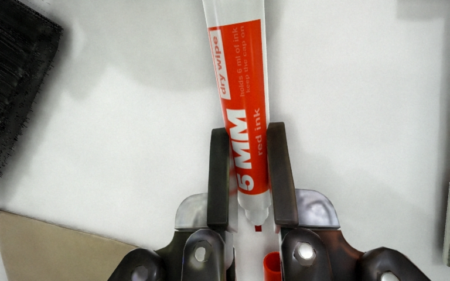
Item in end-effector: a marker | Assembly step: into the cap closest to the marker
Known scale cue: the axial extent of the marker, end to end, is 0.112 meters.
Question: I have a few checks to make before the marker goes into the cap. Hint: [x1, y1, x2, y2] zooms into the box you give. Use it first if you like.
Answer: [180, 151, 310, 281]
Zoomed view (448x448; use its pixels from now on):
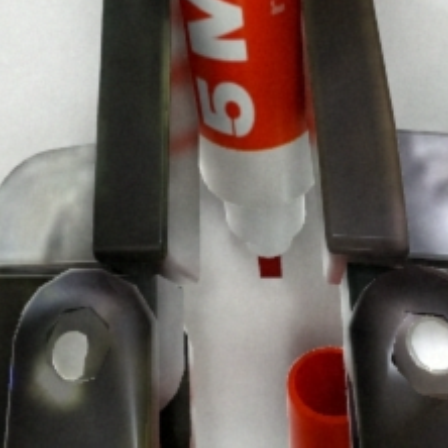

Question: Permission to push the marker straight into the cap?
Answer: No. Tilt the marker's back end 10° away from the viewer, pivoting on its leading end. Move the marker 6.9 mm to the right and 2.3 mm away from the viewer. Then guide it straight in.
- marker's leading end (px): [271, 269]
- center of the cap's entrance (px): [332, 382]
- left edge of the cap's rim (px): [294, 385]
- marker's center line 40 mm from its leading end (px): [246, 53]
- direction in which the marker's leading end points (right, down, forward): [0.15, 0.86, 0.48]

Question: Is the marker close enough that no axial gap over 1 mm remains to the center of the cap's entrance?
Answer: no
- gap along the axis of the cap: 25.8 mm
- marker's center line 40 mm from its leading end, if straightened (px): [233, 27]
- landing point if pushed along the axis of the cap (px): [291, 398]
